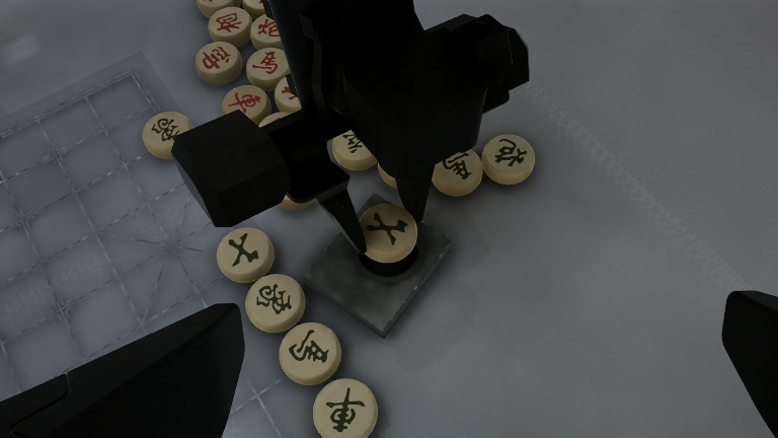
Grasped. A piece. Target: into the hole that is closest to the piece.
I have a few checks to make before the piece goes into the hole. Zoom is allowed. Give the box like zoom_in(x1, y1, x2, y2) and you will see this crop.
zoom_in(310, 190, 440, 320)
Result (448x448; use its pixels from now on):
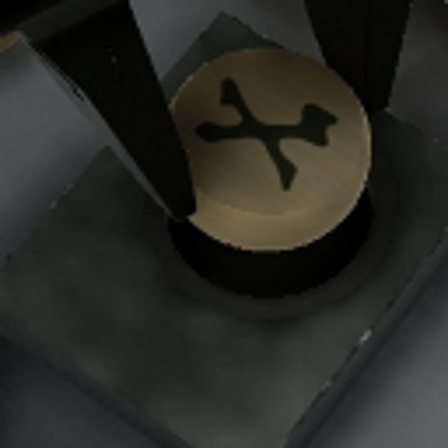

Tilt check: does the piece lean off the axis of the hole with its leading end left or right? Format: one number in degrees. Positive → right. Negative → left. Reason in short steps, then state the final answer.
Leading end at (263, 166)
10 mm back along its center line: (267, 138)
If it were straight, that would be at (260, 140)
The difference has a component of 6.3 px right
At about 5.78 px/mm, that's 6.3 / 5.78 = 1.1 mm
Its rear end leans asin(1.1 / 10) = 6° that way, so its leading end points left
So: -6

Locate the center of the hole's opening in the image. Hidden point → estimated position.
(269, 202)

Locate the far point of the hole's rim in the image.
(260, 112)

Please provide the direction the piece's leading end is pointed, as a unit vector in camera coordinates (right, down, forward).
[-0.06, 0.51, 0.86]

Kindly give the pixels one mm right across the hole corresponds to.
5.4

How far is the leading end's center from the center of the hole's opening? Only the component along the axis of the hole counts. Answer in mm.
17.9 mm

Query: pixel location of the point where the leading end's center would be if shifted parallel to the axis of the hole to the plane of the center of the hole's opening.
(268, 210)
